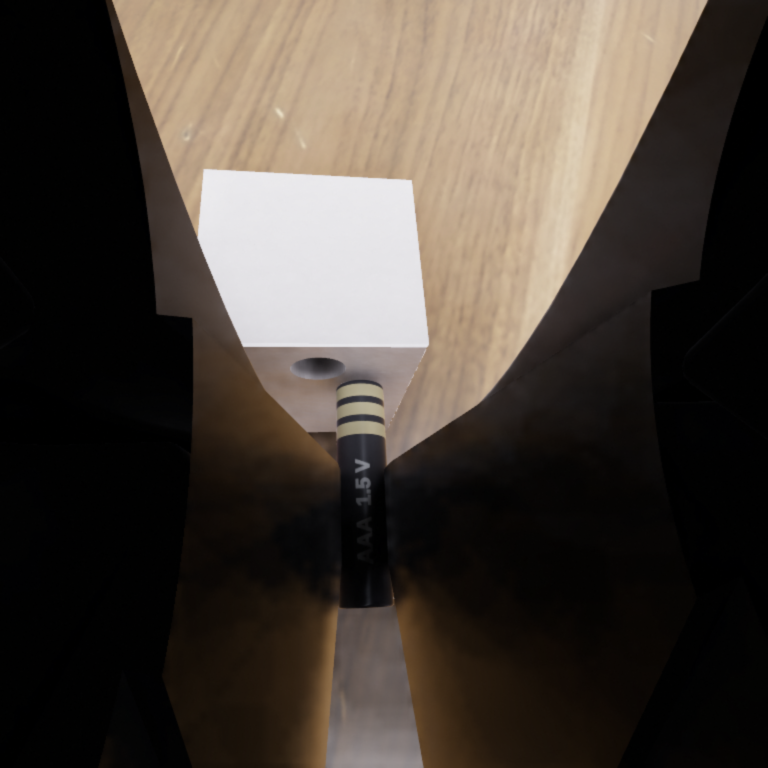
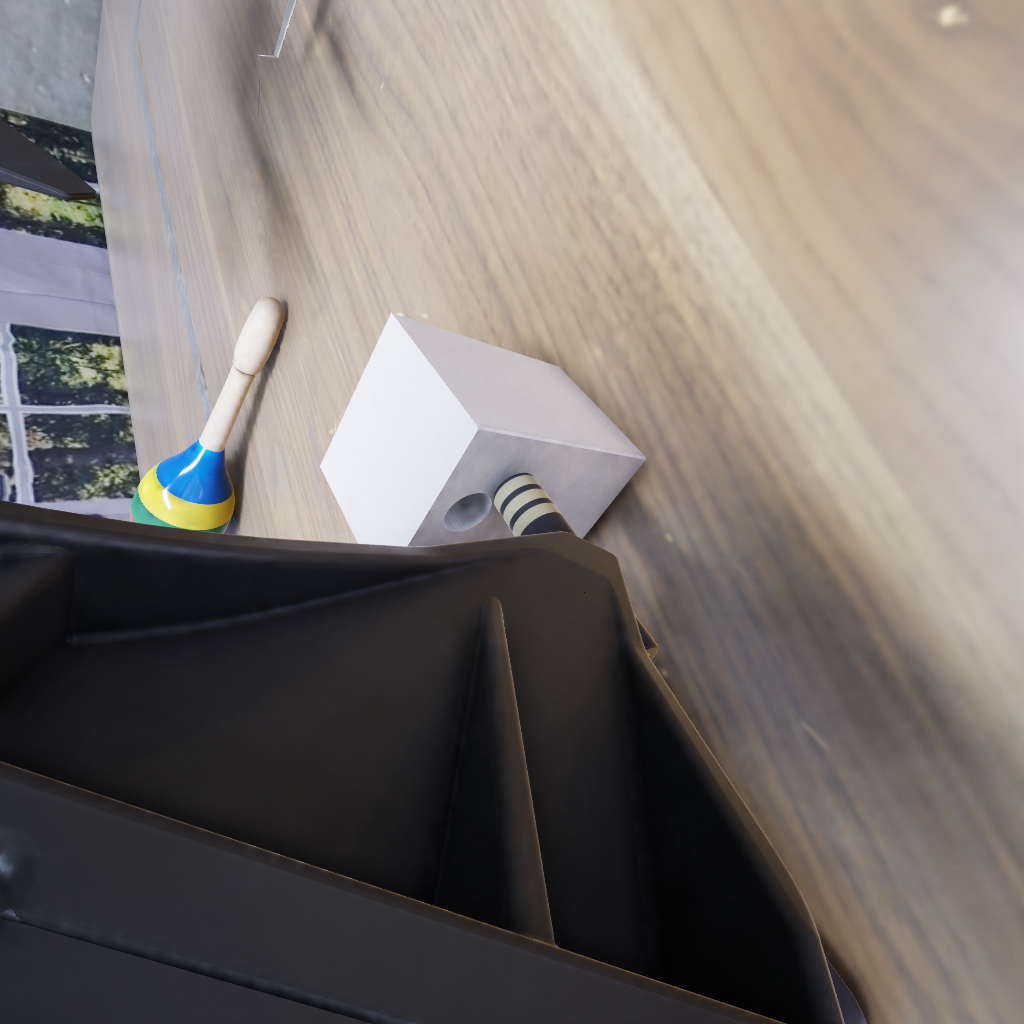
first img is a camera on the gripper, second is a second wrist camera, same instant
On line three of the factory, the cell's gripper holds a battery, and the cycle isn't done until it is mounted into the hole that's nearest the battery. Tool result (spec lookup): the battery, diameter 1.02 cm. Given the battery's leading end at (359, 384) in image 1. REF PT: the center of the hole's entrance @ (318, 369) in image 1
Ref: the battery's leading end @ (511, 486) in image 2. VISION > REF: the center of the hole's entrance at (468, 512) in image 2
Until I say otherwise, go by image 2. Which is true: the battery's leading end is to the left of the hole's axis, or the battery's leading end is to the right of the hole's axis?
Right
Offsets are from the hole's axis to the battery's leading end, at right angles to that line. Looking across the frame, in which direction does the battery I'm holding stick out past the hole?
To the right.
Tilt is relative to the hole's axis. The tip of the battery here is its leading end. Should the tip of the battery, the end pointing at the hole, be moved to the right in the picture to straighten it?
No
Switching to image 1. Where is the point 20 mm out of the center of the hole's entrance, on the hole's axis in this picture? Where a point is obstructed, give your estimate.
(319, 465)
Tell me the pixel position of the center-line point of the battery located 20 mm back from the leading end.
(362, 475)
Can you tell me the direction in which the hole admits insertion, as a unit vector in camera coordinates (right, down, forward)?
[-0.06, -0.93, 0.37]
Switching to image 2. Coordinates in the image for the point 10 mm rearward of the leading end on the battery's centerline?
(534, 520)
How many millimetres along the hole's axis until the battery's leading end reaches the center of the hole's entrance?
1.1 mm
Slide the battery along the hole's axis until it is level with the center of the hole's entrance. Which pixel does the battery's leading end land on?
(508, 483)
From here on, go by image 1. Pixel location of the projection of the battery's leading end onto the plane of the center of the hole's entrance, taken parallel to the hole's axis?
(359, 379)
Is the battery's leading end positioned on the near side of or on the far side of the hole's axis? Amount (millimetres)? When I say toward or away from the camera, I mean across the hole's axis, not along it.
6.3 mm to the far side
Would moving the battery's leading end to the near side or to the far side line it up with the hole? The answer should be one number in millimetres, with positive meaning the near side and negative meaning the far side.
+6.3
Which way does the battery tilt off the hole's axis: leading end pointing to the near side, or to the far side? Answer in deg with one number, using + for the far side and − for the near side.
+1
